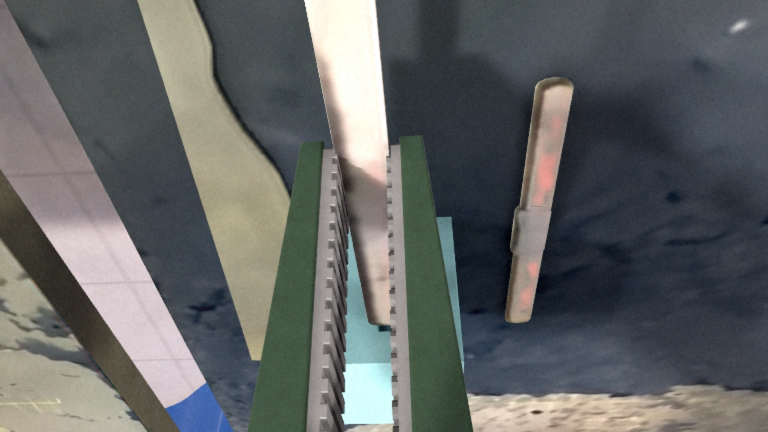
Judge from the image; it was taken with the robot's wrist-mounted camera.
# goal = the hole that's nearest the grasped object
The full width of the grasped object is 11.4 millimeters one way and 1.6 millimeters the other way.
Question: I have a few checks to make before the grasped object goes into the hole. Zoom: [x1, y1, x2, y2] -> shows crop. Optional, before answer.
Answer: [320, 220, 440, 340]
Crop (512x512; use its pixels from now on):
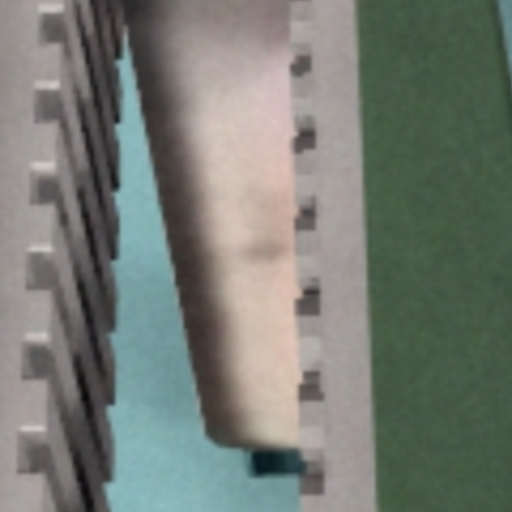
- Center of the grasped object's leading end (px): x=284, y=442
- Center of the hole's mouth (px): x=329, y=458
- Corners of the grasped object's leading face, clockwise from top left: x=219, y=437, x=348, y=427, x=350, y=447, x=220, y=457
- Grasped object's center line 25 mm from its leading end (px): x=260, y=272
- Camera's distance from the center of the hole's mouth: 19.9 cm
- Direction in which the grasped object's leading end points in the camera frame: [0.07, 0.59, 0.80]
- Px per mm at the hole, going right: 13.5
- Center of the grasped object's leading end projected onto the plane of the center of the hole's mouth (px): x=286, y=456
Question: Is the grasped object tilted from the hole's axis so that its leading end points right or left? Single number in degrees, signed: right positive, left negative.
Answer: 1
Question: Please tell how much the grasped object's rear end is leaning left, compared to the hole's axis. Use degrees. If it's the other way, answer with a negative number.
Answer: 1
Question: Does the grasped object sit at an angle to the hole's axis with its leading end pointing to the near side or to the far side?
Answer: Far side
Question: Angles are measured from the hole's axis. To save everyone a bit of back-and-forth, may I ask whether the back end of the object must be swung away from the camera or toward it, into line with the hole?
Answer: Away
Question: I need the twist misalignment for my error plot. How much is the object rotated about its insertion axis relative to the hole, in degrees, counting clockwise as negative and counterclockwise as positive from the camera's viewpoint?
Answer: 3°
